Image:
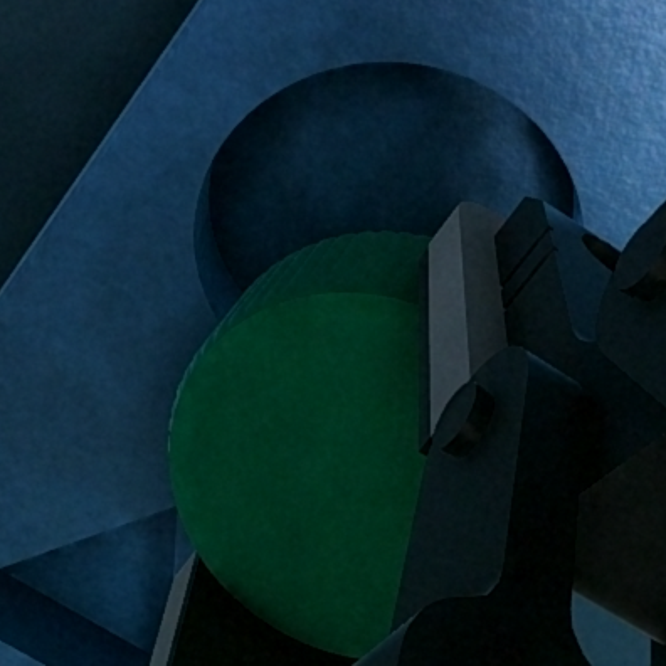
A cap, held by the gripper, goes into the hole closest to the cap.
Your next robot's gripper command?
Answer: Tilt the cap's tail end 10° right and 7° farther from the camera, pivoting on its leading end. Shift the cap 2 mm left and 17 mm closer to the camera. Then push it straight in.
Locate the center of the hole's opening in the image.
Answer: (387, 248)
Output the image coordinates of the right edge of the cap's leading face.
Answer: (586, 436)
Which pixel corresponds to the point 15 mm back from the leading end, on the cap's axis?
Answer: (365, 477)
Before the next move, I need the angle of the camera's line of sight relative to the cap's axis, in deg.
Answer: 28°
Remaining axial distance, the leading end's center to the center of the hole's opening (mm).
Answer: 6 mm
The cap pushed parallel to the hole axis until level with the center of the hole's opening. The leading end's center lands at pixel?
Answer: (395, 380)
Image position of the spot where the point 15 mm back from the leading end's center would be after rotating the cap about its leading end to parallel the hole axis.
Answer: (390, 495)
